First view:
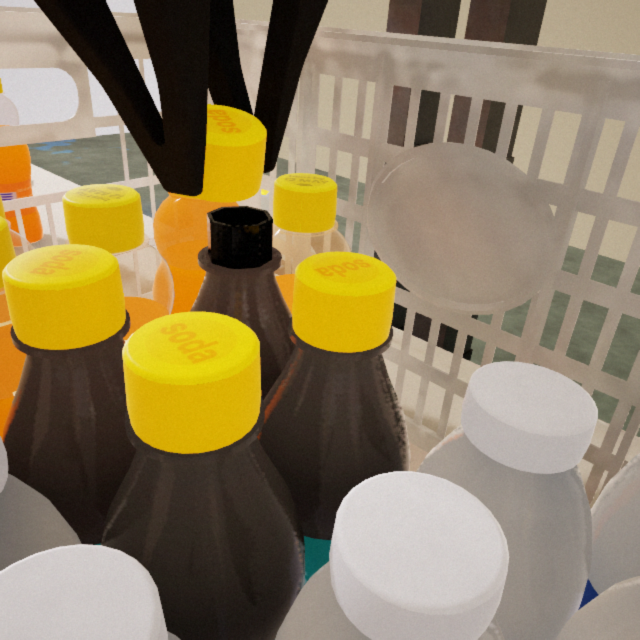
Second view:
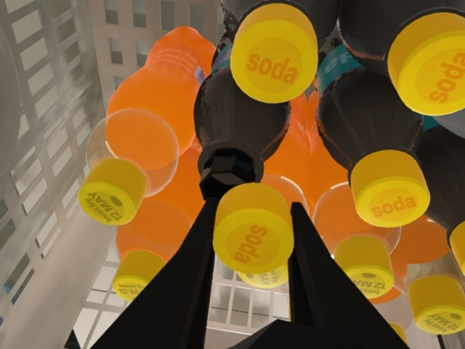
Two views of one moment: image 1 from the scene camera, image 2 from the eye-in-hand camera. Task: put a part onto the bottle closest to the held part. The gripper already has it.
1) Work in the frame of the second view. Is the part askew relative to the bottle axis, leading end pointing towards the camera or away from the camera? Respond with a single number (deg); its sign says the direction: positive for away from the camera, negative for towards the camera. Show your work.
If it were straight, the part would be seen about 45° from end-on
It's seen about 33° from end-on
Its back end leans 45 - 33 = 12° towards the camera, so its leading end points away from the camera
Answer: 12
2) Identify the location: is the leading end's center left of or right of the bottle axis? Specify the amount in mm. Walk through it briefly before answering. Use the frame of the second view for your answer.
Leading end at (252, 214), bottle at (225, 191)
Gap along the axis ≈ 15.2 mm
Pushed straight on, it lands at (256, 188)
Its miss has a component of 29.4 px right
Scale that way ≈ 2.41 px/mm
Offset = 29.4 / 2.41 = 12.2 mm
Answer: 12.2 mm right
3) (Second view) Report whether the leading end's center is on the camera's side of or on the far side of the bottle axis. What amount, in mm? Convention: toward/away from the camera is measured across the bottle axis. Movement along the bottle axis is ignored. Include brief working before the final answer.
The second view: leading end at (252, 214), bottle at (225, 191)
The first view: leading end at (216, 180), bottle at (239, 215)
Let g be the gap along the axis, d the offset away from the second view's camera, and s the offset to the right in the second view
s ≈ 12.2 mm
In the second view it looks 6.7 mm out along the axis: 0.67 g + 0.74 d - 0.04 s = 6.7
In the first view it looks 10.9 mm out along the axis: 0.95 g + 0.25 d - 0.2 s = 10.9
Solving: g = 15.1 mm, d = -3.9 mm
Answer: 3.9 mm to the camera's side
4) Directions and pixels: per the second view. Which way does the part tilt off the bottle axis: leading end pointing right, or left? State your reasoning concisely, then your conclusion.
Leading end at (252, 214)
10 mm back along its center line: (253, 230)
If it were straight, that would be at (250, 234)
The difference has a component of 1.5 px right
At about 2.79 px/mm, that's 1.5 / 2.79 = 0.5 mm
Its back end leans asin(0.5 / 10) = 3° that way, so its leading end points left
Answer: left
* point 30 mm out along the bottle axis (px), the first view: (238, 125)
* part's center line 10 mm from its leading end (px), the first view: (218, 150)
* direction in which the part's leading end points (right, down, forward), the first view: [-0.18, 0.75, 0.64]
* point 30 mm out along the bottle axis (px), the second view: (214, 246)
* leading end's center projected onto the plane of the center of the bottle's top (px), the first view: (217, 226)
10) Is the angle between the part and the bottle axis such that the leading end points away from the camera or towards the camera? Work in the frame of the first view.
away
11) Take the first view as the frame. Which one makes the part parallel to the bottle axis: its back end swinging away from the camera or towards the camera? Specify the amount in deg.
12 degrees away
